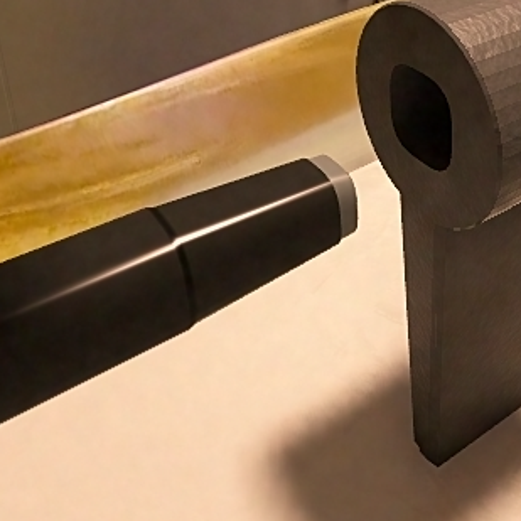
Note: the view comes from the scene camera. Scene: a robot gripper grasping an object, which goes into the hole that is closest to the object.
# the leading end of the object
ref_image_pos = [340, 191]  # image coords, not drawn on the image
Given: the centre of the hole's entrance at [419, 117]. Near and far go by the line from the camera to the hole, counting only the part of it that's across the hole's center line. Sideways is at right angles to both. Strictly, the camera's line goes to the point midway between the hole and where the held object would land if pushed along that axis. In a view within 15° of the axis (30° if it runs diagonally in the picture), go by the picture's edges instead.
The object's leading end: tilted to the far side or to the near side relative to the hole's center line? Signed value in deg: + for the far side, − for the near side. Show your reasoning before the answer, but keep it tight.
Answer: If it were straight, the object would be seen about 65° from end-on
It's seen about 67° from end-on
Its tail end leans 67 - 65 = 2° to the far side, so its leading end points to the near side
So: -2
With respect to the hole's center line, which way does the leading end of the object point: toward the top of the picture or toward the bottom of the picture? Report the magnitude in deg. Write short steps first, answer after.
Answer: Leading end at [340, 191]
30 mm back along its center line: [134, 282]
If it were straight, that would be at [134, 280]
The difference has a component of 1.6 px toward the bottom of the picture
At about 8.13 px/mm, that's 1.6 / 8.13 = 0.2 mm
Its tail end leans asin(0.2 / 30) = 0° that way
So: 0 degrees
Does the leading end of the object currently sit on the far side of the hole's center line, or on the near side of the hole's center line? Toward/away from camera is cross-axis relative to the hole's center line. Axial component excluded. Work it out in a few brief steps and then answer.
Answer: Leading end at [340, 191], hole at [419, 117]
Gap along the axis ≈ 18.2 mm
Pushed straight in, it lands at [437, 149]
Its miss has a component of 4.8 px to the near side
Scale that way ≈ 3.25 px/mm
Offset = 4.8 / 3.25 = 1.5 mm
So: Near side
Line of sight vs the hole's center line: 59 degrees
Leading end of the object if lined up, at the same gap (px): [322, 155]
